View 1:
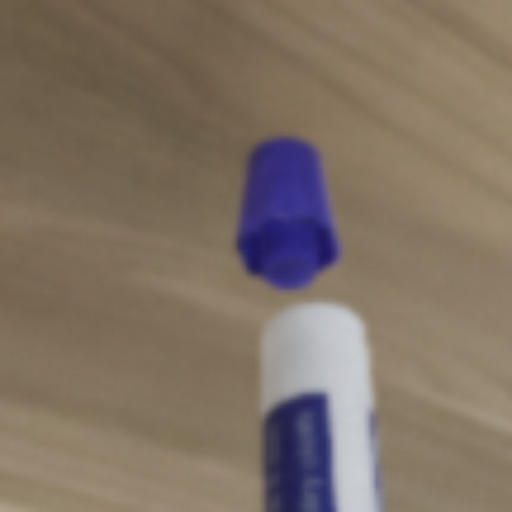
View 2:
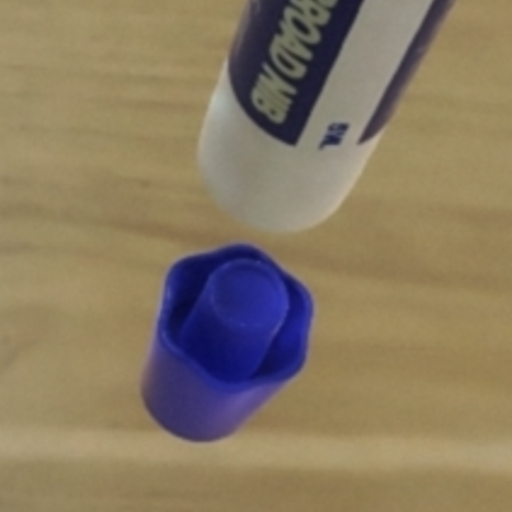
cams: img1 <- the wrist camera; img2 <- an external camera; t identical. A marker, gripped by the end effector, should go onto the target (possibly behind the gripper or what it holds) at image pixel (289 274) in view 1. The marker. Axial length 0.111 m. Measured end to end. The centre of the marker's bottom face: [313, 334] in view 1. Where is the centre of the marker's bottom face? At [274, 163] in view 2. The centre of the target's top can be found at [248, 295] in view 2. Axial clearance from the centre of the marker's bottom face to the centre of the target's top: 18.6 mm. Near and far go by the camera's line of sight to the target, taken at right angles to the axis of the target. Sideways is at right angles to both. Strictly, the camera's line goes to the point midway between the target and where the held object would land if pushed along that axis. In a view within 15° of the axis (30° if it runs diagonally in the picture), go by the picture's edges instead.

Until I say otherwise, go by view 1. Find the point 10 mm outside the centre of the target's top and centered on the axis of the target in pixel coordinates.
[292, 317]
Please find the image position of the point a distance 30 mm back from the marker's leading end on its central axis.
[323, 496]
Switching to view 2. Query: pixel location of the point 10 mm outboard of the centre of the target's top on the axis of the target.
[268, 257]
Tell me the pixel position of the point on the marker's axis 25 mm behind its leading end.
[334, 29]
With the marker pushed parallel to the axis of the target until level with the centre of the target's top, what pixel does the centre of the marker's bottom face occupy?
[235, 241]
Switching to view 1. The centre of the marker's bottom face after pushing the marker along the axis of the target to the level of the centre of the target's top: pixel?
[307, 250]
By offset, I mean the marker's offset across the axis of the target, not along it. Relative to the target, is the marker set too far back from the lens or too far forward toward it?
Too far forward toward the lens, 6 mm.
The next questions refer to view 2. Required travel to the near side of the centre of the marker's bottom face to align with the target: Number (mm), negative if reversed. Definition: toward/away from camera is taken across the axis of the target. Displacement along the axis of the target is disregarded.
6
